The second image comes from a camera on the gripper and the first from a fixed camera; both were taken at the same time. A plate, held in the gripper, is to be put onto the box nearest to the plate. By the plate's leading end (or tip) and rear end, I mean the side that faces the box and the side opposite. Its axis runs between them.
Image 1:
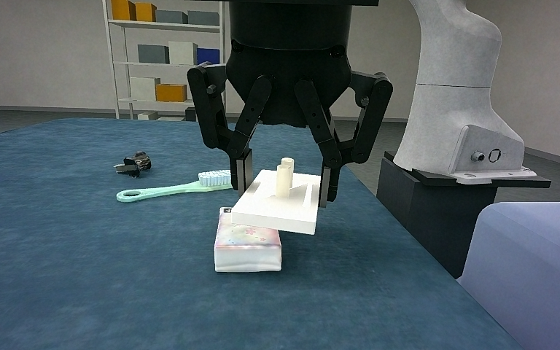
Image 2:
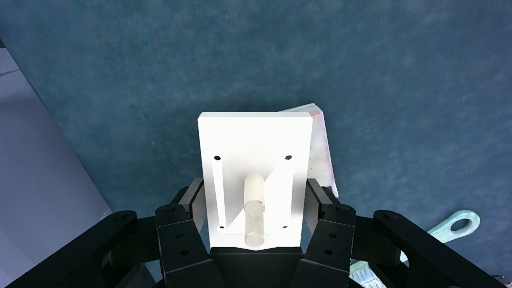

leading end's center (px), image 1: (282,201)
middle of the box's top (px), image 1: (247,223)
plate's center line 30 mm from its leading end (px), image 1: (285,167)
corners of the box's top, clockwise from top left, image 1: (220,206), (273,206), (281,245), (212,246)
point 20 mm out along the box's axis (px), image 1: (247,202)
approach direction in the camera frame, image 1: [-0.04, 0.95, 0.31]
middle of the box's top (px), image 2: (296,167)
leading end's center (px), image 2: (255,187)
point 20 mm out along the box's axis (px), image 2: (301,182)
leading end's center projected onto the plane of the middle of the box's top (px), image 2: (254,167)
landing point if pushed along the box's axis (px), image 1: (281,228)
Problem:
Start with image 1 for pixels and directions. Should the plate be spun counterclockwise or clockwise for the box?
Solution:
Counterclockwise
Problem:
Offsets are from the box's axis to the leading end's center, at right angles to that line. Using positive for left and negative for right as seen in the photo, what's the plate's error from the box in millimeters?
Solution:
-29.8 mm
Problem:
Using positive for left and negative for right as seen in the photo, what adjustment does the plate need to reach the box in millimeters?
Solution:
+29.8 mm
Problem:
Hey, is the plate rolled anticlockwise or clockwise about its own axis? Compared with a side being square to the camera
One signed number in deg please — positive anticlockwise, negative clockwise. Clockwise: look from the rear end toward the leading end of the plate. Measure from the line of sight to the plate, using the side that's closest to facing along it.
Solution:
-8
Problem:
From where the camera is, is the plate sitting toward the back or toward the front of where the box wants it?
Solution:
front
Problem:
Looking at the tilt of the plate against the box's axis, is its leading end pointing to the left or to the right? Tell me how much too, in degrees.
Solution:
left, 1°
